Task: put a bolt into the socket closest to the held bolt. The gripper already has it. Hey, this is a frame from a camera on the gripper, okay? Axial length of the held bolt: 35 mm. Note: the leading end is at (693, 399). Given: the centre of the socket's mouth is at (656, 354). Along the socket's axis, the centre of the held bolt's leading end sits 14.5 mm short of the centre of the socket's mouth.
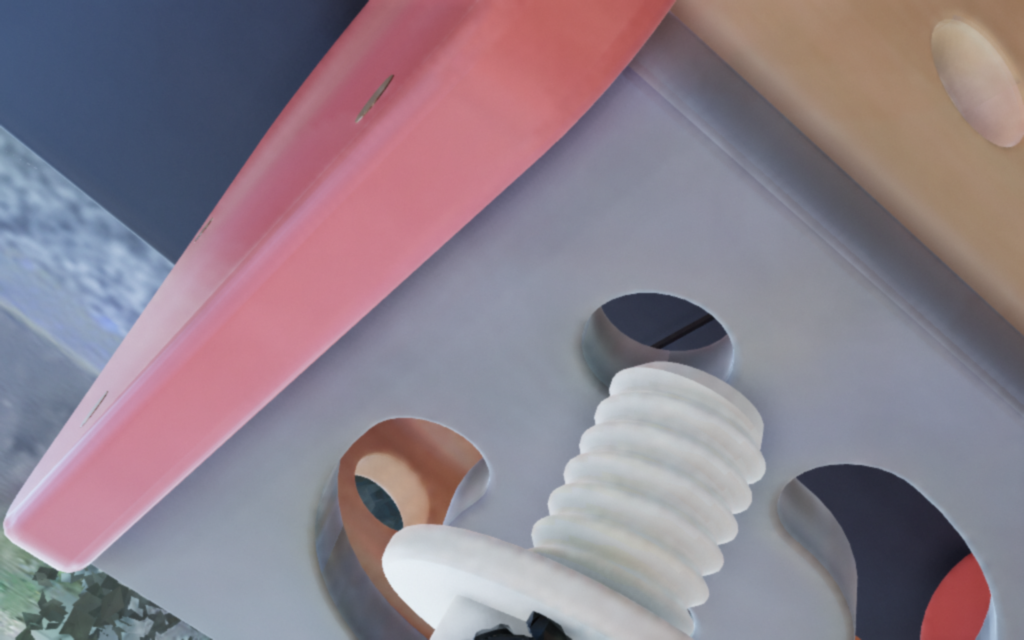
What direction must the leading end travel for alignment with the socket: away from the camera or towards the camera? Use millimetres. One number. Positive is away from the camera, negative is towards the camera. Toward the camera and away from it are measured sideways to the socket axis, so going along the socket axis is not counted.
10

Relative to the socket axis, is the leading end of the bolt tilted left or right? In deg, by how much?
right, 13°

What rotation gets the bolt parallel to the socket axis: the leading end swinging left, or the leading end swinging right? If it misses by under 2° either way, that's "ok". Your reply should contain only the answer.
left

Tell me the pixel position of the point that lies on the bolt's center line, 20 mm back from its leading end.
(593, 601)

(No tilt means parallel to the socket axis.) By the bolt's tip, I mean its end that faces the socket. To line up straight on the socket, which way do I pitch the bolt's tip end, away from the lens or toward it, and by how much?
Away from the lens, 18°

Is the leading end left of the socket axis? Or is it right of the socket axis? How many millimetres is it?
right, 4 mm

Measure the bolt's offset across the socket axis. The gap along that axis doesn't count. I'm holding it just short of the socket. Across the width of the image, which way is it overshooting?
To the right.

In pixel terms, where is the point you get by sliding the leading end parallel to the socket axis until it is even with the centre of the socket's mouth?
(714, 293)

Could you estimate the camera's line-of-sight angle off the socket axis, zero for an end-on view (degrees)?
44°

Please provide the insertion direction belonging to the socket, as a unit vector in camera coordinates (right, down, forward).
[0.24, -0.66, 0.71]

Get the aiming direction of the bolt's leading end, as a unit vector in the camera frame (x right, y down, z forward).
[0.47, -0.78, 0.42]
